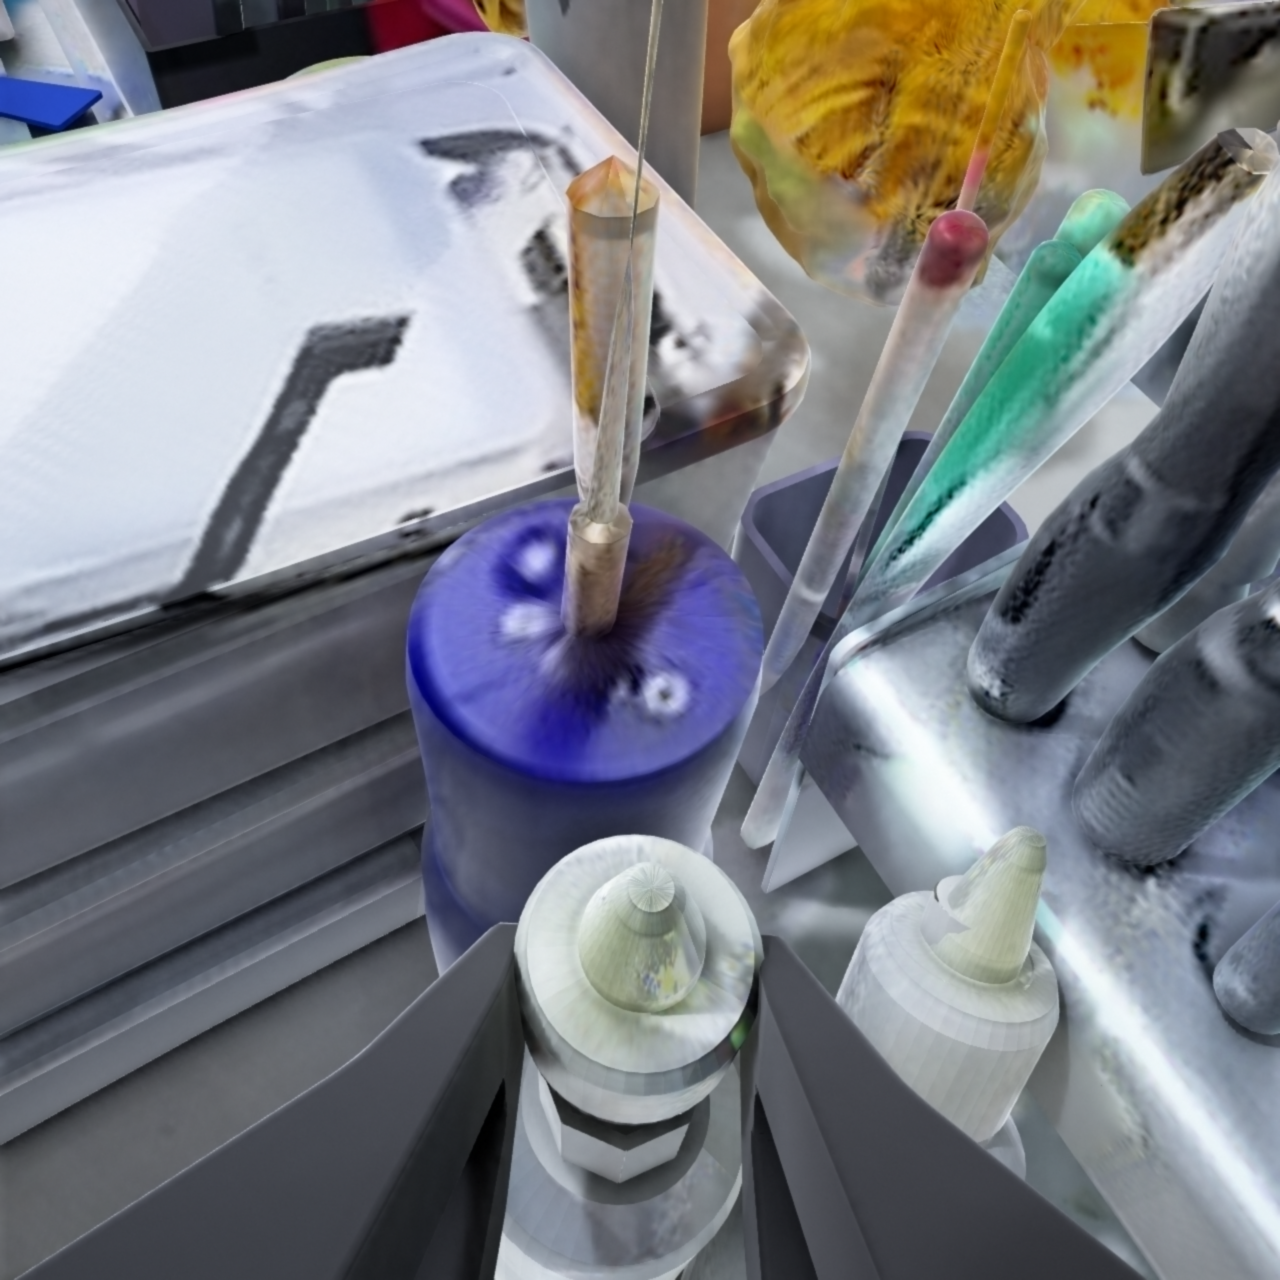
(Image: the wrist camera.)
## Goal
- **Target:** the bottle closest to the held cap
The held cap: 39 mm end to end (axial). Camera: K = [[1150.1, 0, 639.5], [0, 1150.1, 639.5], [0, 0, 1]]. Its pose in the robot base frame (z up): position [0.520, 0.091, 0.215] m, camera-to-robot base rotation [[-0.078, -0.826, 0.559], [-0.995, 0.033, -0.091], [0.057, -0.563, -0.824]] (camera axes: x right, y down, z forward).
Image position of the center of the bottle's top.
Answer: [624, 1057]
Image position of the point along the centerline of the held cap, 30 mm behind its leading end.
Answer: [637, 919]
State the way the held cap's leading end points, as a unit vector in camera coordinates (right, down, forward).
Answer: [-0.03, 0.51, 0.86]
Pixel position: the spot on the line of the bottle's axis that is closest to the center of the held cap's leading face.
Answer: [626, 1045]
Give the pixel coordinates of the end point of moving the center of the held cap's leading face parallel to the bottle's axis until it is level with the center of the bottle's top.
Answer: [627, 1021]
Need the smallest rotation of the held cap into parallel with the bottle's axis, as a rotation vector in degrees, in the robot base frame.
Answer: [2, 3, 0]
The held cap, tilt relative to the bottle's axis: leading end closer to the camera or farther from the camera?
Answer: farther
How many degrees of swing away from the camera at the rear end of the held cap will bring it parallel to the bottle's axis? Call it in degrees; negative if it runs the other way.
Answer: +4
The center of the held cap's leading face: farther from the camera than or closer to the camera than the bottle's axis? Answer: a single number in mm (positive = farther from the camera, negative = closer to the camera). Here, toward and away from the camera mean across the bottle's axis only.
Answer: +3.7
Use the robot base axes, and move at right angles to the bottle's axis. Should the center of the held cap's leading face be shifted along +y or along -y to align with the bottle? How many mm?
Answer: +y, 0.5 mm
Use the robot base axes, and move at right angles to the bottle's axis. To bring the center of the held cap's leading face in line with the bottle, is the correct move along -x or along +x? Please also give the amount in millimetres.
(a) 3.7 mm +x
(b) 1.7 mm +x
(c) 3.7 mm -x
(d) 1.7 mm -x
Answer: c
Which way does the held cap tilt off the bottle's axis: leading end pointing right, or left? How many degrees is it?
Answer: right, 1°
